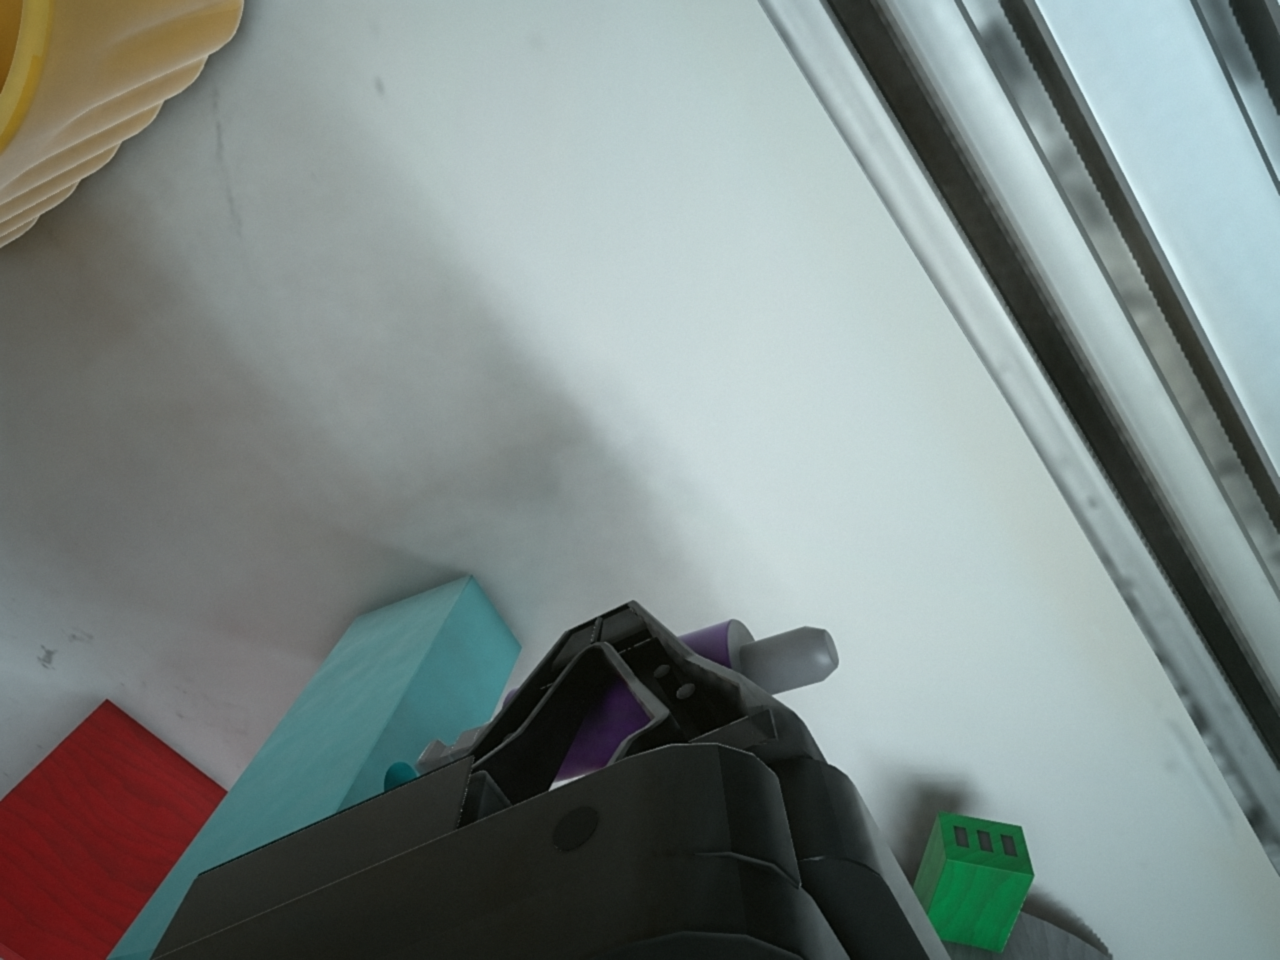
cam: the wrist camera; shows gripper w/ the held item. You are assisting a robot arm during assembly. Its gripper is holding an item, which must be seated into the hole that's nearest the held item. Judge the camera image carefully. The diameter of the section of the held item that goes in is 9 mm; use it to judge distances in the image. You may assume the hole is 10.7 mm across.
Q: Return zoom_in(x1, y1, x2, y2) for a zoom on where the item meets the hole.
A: zoom_in(270, 650, 480, 860)
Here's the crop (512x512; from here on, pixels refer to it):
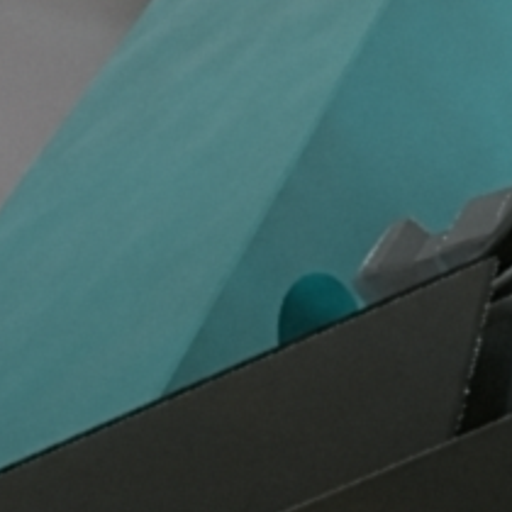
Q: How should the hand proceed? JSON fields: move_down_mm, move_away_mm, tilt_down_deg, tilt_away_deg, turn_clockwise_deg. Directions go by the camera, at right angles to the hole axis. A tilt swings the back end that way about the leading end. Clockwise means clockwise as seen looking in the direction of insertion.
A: {"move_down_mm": 3.0, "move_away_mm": 6.7, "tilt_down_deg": 0, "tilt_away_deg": 0, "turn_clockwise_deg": 0}
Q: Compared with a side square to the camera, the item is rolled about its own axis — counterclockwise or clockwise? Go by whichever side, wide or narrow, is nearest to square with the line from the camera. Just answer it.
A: counterclockwise
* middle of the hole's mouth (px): (322, 338)
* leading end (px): (368, 286)
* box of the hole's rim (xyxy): [277, 272, 365, 405]
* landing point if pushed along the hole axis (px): (260, 316)
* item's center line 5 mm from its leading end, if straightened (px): (418, 271)
